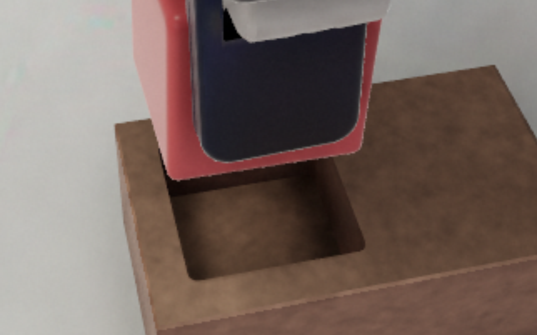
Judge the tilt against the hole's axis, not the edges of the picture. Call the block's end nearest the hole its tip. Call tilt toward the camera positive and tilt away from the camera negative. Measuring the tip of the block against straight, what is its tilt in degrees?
+5.3°
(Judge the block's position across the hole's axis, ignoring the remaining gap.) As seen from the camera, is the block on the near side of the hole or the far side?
near
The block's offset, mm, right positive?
-3.2 mm
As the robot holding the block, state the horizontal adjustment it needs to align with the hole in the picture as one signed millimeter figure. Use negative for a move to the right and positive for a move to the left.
-3.2 mm
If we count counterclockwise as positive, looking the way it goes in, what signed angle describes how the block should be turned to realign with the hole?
-1.5°
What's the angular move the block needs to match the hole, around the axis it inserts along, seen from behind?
1.5 degrees clockwise
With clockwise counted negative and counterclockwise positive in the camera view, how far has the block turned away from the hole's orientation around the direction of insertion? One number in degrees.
+1.5°
